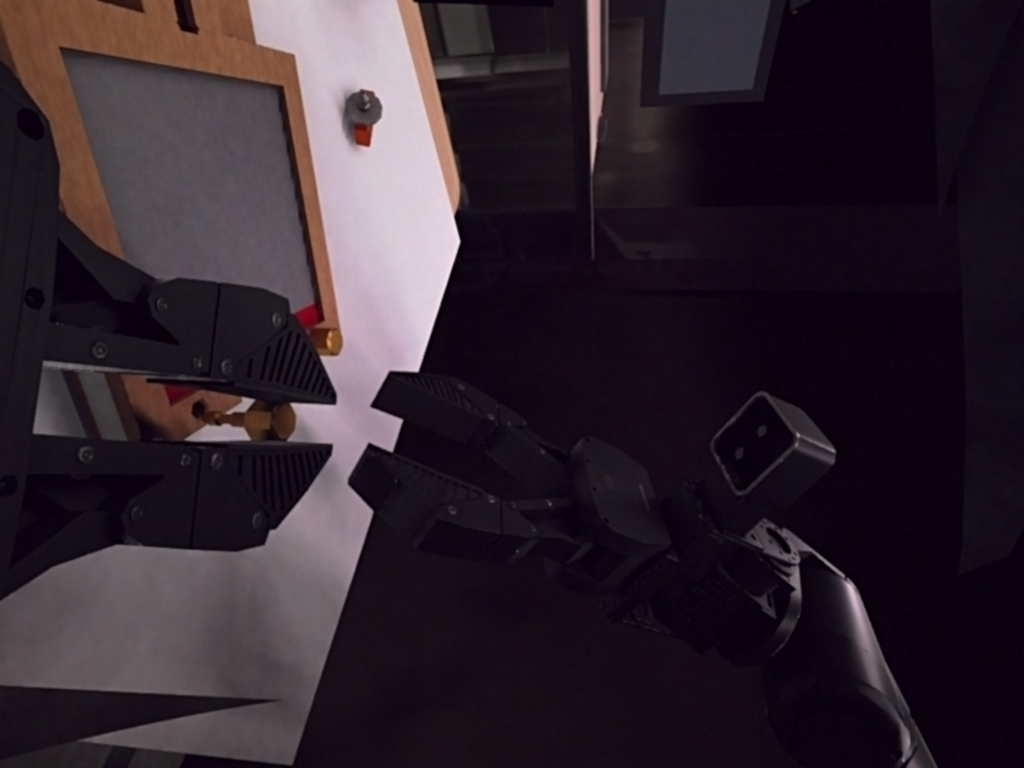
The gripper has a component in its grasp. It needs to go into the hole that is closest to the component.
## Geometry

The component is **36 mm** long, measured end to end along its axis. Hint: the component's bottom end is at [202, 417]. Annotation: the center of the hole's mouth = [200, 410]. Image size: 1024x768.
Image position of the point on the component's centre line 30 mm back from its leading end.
[270, 421]
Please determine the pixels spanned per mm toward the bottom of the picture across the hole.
2.5
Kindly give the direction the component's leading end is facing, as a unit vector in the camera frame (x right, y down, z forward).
[-0.98, -0.03, 0.21]
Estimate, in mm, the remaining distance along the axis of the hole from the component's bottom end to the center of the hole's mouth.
7 mm
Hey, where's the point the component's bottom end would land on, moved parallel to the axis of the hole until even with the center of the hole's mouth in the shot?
[188, 416]
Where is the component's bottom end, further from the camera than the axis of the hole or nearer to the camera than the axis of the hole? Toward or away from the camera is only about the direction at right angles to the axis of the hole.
Nearer
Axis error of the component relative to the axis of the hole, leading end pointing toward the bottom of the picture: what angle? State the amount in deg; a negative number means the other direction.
+1
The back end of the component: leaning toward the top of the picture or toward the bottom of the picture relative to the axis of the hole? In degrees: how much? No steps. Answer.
Up, 1°
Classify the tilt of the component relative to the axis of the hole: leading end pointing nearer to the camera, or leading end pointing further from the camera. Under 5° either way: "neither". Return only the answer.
neither
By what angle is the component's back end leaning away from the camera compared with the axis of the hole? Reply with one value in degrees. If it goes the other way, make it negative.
-1
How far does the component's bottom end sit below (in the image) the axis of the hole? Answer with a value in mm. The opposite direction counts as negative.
+3
